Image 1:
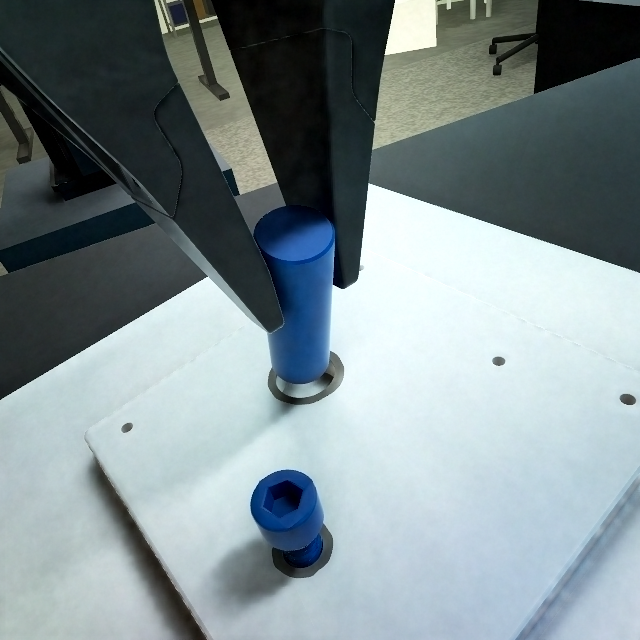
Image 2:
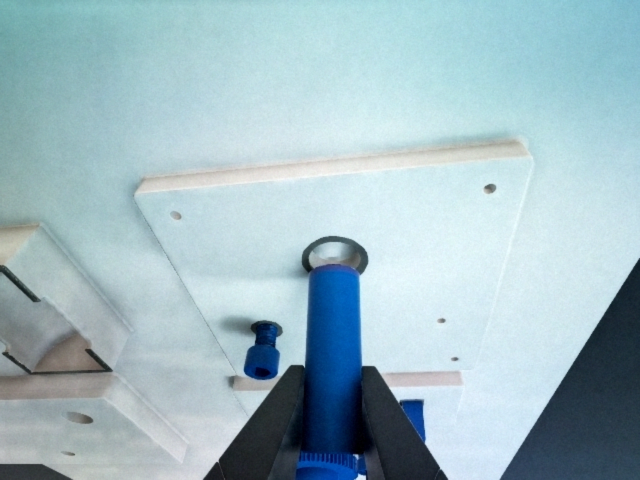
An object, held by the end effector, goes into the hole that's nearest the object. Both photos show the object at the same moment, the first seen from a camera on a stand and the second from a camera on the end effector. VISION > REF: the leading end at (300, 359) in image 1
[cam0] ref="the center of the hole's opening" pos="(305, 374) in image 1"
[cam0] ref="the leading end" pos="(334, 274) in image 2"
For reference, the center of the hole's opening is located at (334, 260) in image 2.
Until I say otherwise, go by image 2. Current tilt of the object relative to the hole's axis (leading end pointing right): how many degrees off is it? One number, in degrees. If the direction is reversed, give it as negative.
0
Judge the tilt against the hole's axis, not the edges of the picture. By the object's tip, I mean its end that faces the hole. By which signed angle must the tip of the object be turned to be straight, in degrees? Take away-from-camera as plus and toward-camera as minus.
+18°
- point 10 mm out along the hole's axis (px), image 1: (297, 349)
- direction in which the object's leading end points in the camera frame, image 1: [-0.01, 0.56, 0.83]
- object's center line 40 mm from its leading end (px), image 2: (332, 412)
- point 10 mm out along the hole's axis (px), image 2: (334, 284)
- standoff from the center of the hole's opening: 6.0 mm
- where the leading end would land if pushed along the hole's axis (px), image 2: (334, 260)
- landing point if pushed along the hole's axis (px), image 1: (304, 373)
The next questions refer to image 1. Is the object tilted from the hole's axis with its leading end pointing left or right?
left
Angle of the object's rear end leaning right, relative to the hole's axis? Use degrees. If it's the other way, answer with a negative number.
7
